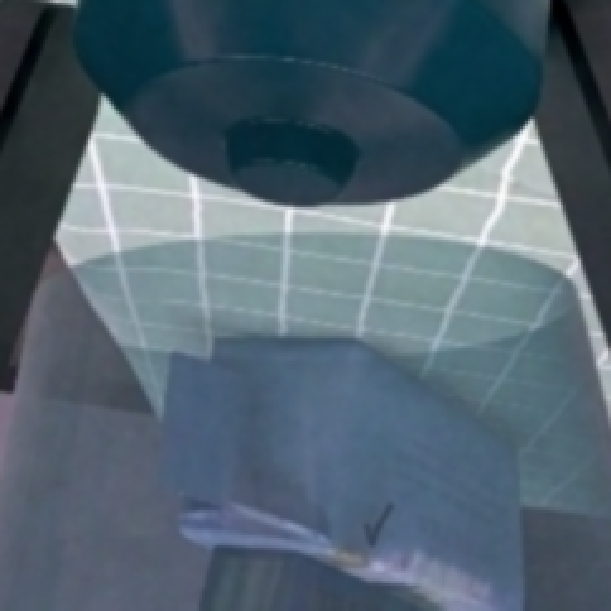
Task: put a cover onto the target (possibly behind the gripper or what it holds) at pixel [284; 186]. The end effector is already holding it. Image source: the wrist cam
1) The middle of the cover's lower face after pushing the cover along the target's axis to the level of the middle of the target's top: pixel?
[314, 230]
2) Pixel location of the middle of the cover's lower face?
[304, 307]
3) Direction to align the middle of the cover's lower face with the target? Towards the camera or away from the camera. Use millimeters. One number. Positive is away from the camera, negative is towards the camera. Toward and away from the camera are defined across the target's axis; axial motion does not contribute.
-9.3
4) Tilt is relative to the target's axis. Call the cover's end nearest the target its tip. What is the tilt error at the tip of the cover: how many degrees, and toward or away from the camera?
4° toward the camera
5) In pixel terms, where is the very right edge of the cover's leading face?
[572, 308]
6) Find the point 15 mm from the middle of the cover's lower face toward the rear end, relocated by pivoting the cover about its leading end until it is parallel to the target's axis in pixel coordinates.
[279, 491]
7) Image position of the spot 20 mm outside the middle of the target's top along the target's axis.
[247, 431]
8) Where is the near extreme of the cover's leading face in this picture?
[322, 231]
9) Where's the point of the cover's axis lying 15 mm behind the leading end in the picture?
[307, 495]
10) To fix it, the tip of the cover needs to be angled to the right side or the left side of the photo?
It needs to be angled to the right side.
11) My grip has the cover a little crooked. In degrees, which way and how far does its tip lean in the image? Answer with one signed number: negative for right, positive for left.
9°
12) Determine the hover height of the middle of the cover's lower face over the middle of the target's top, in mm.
7.2
